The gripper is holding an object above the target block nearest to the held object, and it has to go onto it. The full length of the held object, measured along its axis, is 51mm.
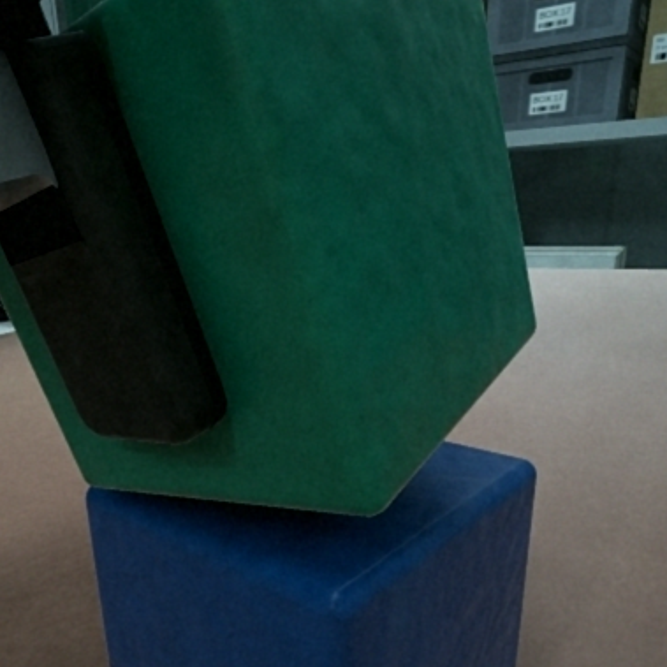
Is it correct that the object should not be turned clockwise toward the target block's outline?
No
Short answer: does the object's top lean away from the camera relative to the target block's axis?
No
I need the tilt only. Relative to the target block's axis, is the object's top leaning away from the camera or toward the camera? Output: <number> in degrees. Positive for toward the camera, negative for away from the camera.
3
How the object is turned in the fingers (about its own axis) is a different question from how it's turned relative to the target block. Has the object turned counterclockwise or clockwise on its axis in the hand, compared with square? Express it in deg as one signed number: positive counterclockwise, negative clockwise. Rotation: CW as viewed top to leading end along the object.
6
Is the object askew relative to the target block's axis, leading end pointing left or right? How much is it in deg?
Right, 15°
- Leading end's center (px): [310, 414]
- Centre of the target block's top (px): [310, 470]
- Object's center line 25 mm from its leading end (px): [258, 244]
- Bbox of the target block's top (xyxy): [79, 402, 541, 604]
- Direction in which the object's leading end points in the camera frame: [0.31, 0.88, 0.35]
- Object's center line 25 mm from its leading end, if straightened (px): [308, 234]
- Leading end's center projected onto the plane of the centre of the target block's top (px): [311, 472]
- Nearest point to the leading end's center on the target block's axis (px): [309, 413]
